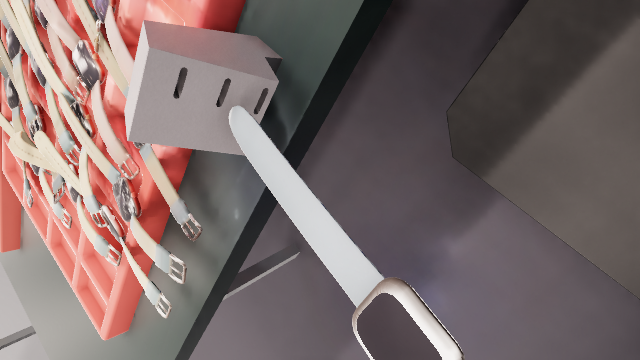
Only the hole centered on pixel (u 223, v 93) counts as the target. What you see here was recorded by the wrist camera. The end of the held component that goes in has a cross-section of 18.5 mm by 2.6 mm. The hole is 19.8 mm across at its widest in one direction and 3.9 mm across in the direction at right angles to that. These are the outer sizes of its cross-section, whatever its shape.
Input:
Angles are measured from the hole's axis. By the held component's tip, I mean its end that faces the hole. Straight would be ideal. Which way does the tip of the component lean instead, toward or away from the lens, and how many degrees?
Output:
Toward the lens, 4.8°
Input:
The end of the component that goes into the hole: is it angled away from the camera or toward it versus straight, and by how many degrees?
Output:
Toward the camera, 4.8°
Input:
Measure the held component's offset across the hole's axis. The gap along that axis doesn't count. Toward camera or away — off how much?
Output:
8.9 mm away from the camera.
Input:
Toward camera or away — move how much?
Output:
8.9 mm toward the camera.
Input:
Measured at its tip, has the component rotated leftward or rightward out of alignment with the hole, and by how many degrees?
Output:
Leftward, 10.2°
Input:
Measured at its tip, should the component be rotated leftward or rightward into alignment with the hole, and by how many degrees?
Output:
Rightward, 10.2°
